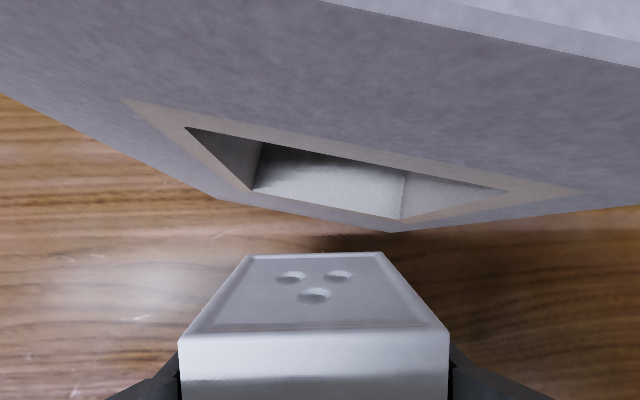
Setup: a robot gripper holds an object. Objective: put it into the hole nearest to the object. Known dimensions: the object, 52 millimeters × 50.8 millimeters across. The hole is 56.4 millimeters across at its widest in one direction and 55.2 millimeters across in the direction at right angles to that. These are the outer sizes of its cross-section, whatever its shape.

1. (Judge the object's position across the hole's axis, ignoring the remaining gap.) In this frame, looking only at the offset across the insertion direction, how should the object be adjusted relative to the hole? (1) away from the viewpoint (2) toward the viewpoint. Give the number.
2
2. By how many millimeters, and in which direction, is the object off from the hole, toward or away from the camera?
7.7 mm away from the camera
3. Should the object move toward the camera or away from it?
toward
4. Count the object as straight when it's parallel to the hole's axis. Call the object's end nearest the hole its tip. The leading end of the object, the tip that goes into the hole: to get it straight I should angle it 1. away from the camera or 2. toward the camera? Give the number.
1
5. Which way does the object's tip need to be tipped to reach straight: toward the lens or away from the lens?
Away from the lens, by 17°.
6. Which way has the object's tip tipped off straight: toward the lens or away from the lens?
Toward the lens, by 17°.
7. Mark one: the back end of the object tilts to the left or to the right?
right
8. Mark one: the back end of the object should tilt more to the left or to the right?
left
